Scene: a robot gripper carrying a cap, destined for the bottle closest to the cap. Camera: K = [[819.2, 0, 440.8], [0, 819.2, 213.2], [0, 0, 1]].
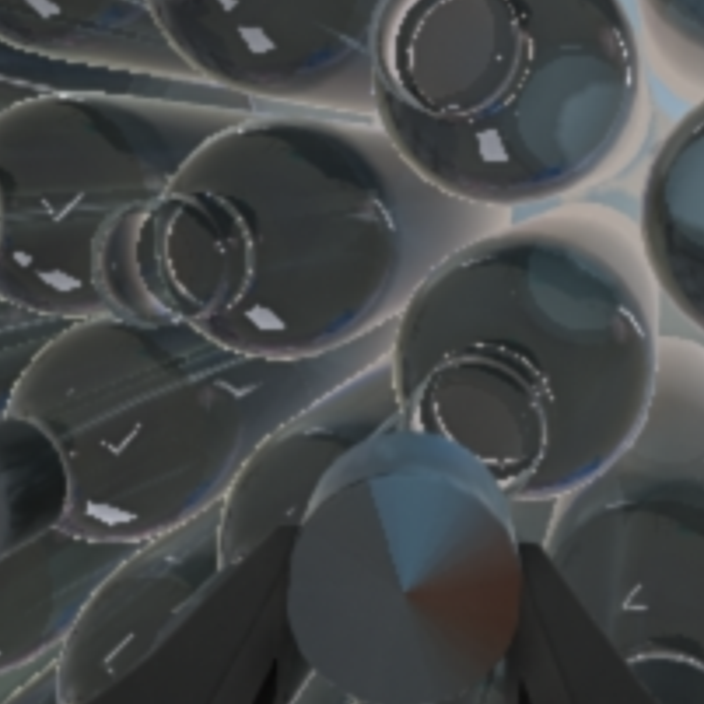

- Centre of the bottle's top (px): (464, 443)
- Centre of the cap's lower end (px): (408, 532)
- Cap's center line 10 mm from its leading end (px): (405, 566)
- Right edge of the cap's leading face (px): (511, 533)
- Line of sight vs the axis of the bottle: 23°
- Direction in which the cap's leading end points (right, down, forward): [-0.01, -0.02, 1.00]
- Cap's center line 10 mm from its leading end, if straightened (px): (384, 567)
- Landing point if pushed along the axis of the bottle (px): (460, 456)
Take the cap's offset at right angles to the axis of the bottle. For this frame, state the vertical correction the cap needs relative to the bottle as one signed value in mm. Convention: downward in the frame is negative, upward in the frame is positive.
+2.4 mm
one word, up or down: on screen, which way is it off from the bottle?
down
